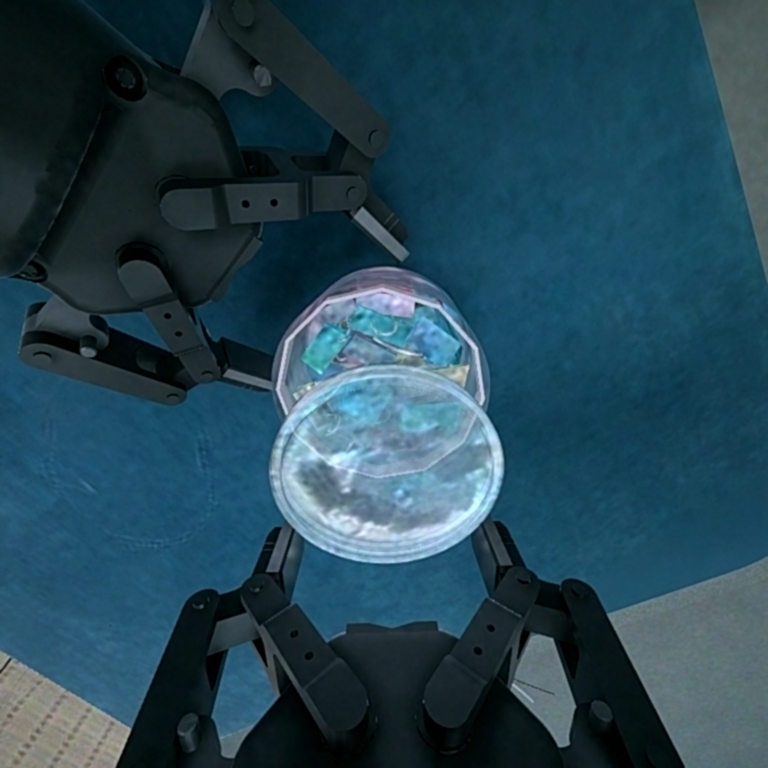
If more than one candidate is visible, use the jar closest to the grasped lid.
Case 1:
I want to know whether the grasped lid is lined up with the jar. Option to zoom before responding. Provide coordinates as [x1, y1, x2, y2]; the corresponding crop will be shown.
[170, 180, 640, 650]
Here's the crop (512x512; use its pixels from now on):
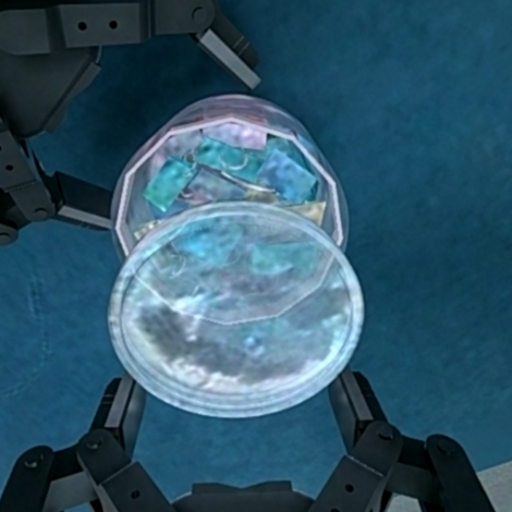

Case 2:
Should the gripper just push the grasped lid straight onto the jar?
No. Tilt the grasped lid's rear end 4° to the left, pivoting on its leading end. Shift the grasped lid 5.6 mm to the left and 31.6 mm nearer to the camera. Then guide it straight on.
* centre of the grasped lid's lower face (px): x=235, y=309
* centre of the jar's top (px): x=228, y=233
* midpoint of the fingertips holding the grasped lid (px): x=236, y=369
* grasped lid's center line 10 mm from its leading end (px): x=236, y=325
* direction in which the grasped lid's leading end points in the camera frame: [-0.02, -0.42, 0.91]
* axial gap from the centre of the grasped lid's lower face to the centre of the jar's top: 8.6 mm
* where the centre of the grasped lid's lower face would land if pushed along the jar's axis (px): x=236, y=298
